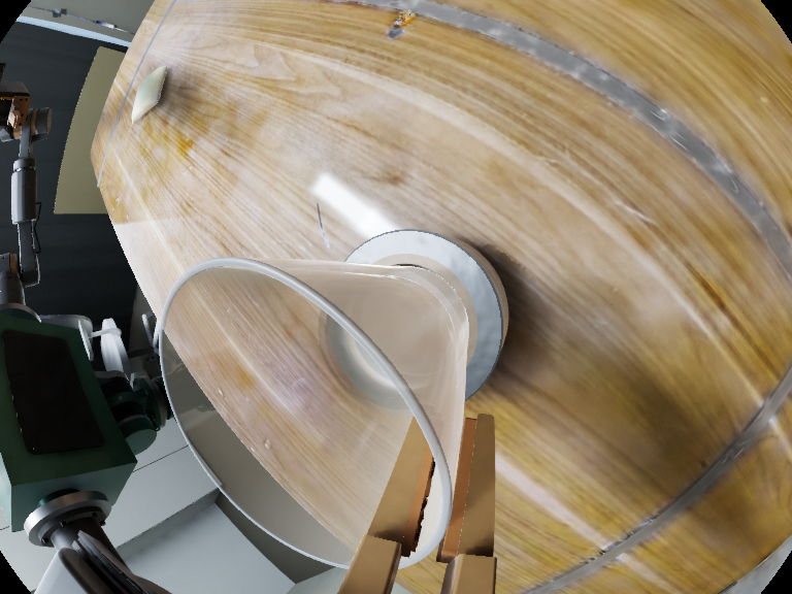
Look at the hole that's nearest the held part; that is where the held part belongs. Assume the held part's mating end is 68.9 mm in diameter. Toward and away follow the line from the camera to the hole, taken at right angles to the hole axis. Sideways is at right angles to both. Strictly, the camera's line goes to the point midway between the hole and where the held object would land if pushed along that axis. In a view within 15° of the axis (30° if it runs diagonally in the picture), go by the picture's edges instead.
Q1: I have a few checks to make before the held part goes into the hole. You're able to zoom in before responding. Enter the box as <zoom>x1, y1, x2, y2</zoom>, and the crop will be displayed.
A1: <zoom>160, 120, 620, 580</zoom>
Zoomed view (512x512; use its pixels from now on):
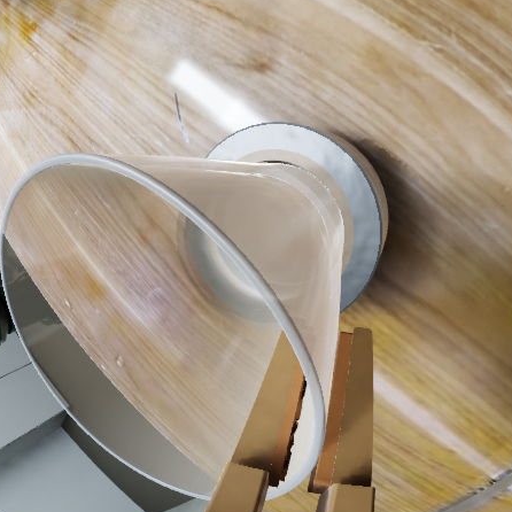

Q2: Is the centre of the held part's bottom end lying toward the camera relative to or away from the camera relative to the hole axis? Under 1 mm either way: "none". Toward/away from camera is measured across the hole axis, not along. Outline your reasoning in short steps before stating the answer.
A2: Leading end at (279,228), hole at (273,230)
Gap along the axis ≈ 15.6 mm
Pushed straight in, it lands at (291,221)
Its miss has a component of 19.8 px toward the camera
Scale that way ≈ 1.84 px/mm
Offset = 19.8 / 1.84 = 10.8 mm
Answer: Toward
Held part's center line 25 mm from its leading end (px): (258,247)
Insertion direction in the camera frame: [0.40, -0.12, 0.91]
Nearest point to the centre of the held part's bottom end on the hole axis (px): (260,237)
